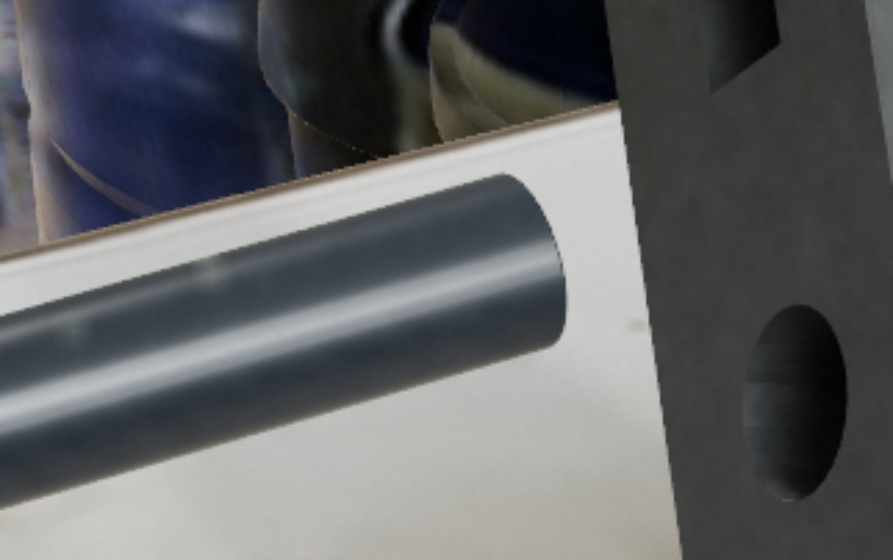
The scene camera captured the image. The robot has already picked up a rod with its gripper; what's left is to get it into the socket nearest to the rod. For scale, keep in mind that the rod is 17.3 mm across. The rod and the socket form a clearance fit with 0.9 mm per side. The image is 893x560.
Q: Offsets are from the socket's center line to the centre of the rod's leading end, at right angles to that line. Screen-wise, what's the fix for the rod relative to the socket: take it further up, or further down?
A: Take it further down on the screen.

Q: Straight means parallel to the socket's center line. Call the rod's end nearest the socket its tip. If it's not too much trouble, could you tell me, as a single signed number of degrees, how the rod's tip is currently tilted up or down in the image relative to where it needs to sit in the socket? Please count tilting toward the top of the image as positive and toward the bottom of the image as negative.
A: +18°

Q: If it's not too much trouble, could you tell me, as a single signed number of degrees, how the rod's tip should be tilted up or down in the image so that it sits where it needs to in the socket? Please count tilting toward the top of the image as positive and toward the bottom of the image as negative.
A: -18°

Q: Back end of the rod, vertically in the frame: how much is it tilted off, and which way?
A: 18°, down

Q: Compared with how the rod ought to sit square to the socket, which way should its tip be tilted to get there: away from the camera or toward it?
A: Away from the camera

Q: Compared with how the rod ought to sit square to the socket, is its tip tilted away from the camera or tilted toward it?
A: Toward it

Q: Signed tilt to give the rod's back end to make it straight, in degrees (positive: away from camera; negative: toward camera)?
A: -5°

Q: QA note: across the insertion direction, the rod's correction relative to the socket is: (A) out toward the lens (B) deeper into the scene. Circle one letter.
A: A

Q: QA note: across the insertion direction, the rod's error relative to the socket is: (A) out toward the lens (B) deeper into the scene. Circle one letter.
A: B
